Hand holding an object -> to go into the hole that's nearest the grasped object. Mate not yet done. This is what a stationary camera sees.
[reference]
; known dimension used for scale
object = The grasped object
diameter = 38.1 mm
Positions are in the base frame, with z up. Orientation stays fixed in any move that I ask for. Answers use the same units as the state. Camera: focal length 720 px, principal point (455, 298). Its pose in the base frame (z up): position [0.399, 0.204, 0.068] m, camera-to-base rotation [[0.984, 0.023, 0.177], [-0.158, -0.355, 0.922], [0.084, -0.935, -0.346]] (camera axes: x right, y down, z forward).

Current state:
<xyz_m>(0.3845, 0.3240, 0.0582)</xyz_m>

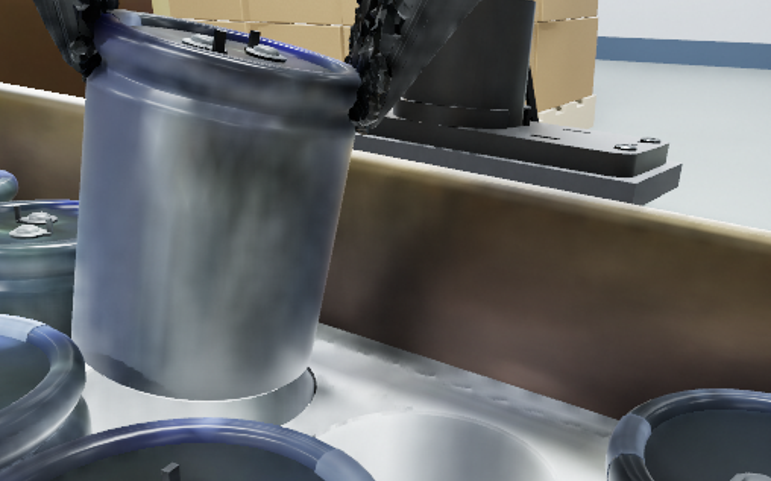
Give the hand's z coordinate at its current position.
0.0582
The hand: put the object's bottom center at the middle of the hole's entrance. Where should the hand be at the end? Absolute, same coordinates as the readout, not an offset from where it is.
(0.3845, 0.3221, 0.0512)
